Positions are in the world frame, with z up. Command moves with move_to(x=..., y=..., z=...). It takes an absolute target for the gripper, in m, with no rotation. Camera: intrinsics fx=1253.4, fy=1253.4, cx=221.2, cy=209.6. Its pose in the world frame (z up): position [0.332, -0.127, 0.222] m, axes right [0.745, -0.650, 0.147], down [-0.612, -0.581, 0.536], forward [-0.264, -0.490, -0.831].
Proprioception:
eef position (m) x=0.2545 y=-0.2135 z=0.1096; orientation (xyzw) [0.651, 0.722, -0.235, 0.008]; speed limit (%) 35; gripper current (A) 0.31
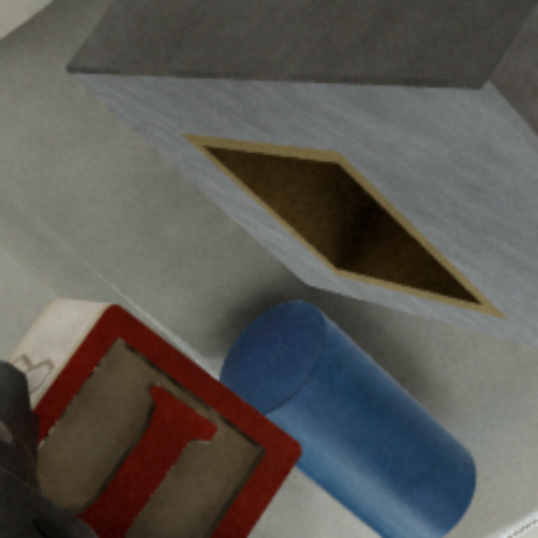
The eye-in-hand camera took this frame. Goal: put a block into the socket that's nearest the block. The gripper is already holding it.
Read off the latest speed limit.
35%
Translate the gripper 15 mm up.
move_to(x=0.2545, y=-0.2135, z=0.1246)
